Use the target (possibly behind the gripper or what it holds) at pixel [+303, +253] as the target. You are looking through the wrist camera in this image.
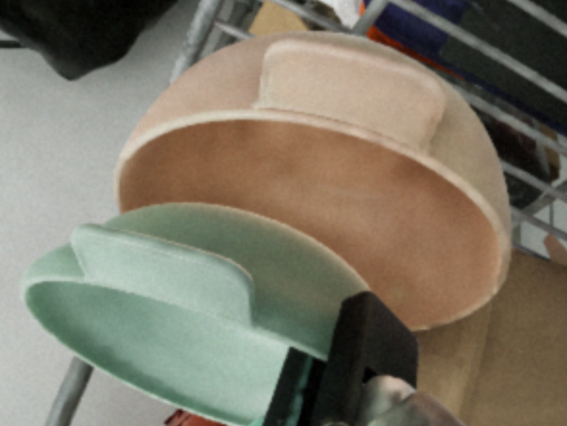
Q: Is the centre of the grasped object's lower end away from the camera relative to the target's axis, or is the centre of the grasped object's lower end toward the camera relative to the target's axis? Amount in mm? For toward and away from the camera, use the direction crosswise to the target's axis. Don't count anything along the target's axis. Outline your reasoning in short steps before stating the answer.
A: Leading end at (245, 272), target at (303, 253)
Gap along the axis ≈ 3.1 mm
Pushed straight in, it lands at (248, 264)
Its miss has a component of 26.0 px away from the camera
Scale that way ≈ 1.43 px/mm
Offset = 26.0 / 1.43 = 18.2 mm
Final answer: away, 18.2 mm

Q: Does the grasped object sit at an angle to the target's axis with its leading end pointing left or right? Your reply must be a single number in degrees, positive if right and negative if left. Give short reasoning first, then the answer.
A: Leading end at (245, 272)
30 mm back along its center line: (214, 357)
If it were straight, that would be at (216, 358)
The difference has a component of 1.9 px left
At about 3.38 px/mm, that's 1.9 / 3.38 = 0.6 mm
Its tail end leans asin(0.6 / 30) = 1° that way, so its leading end points right
Final answer: 1

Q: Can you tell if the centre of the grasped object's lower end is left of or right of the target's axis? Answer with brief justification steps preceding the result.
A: Leading end at (245, 272), target at (303, 253)
Gap along the axis ≈ 3.1 mm
Pushed straight in, it lands at (248, 264)
Its miss has a component of 49.7 px left
Scale that way ≈ 3.26 px/mm
Offset = 49.7 / 3.26 = 15.2 mm
Final answer: left

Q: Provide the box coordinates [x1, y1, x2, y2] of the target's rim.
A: [120, 121, 501, 331]

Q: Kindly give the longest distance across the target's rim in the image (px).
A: 390 px

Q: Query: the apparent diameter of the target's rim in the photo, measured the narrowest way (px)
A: 194 px

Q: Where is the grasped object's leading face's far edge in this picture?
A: (236, 314)

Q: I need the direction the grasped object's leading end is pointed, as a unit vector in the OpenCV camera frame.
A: [0.31, -0.72, 0.63]

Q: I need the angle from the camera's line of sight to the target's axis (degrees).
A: 63°

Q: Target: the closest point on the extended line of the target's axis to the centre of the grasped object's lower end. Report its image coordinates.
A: (301, 262)

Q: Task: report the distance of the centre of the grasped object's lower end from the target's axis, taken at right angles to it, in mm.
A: 23.8 mm
